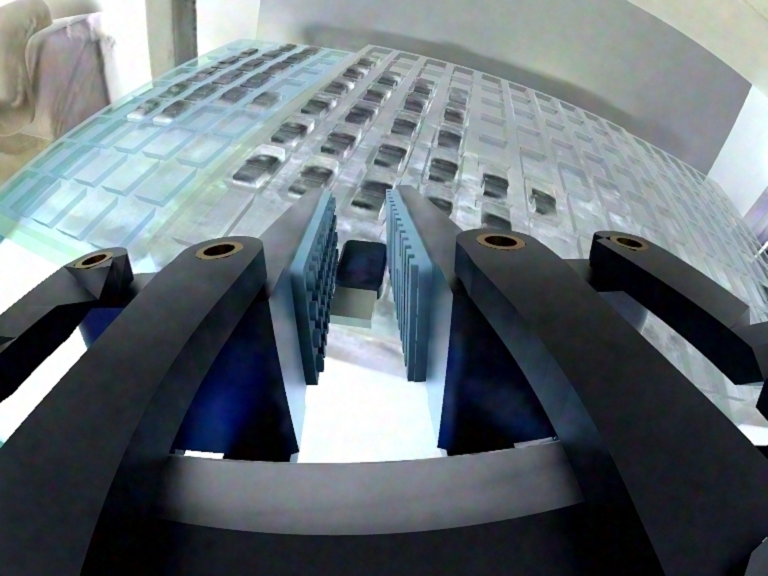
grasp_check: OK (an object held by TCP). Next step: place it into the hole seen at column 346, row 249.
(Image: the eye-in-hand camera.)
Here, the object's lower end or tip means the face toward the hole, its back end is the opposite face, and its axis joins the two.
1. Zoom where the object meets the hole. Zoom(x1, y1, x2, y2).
zoom(110, 120, 490, 500)
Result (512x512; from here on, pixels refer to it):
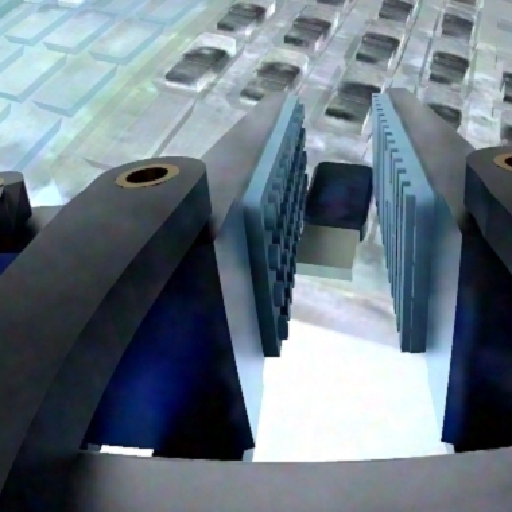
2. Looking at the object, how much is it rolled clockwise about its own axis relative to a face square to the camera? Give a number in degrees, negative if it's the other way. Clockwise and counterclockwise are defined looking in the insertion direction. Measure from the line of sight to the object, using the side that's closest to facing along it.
14
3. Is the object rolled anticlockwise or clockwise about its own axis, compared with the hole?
Anticlockwise
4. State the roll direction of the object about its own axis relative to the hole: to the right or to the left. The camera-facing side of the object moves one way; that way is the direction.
Right
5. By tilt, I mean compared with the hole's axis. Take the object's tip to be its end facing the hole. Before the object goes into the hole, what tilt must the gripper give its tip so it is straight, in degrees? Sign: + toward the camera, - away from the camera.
+2°
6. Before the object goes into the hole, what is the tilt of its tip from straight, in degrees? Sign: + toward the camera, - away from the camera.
-2°
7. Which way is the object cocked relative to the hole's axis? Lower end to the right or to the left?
Right
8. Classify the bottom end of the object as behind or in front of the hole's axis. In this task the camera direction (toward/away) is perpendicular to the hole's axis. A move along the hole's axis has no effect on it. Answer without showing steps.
In front
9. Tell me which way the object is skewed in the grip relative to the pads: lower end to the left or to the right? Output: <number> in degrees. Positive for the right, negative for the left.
1
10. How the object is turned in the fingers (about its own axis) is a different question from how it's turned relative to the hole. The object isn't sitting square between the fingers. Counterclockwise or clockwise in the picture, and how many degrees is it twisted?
Clockwise, 11°
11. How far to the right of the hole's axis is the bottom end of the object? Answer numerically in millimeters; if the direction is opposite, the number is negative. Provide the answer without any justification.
6.2
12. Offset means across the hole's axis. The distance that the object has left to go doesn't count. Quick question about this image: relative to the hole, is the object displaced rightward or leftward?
It's displaced rightward.
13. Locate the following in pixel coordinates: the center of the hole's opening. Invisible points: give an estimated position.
[318, 174]
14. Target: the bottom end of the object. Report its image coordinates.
[336, 227]
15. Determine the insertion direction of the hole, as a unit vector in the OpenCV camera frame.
[-0.16, 0.63, 0.76]
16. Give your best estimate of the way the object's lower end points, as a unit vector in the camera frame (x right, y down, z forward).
[-0.01, 0.62, 0.79]
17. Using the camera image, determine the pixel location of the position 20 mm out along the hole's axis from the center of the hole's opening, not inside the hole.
[326, 114]
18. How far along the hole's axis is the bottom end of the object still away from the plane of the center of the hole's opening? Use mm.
5.4 mm
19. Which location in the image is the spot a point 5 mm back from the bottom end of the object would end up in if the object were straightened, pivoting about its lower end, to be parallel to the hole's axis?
[339, 213]
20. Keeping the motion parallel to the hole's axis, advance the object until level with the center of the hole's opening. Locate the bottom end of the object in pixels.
[333, 242]
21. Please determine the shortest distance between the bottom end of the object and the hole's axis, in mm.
22.7 mm
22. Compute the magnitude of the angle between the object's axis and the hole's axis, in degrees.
9°
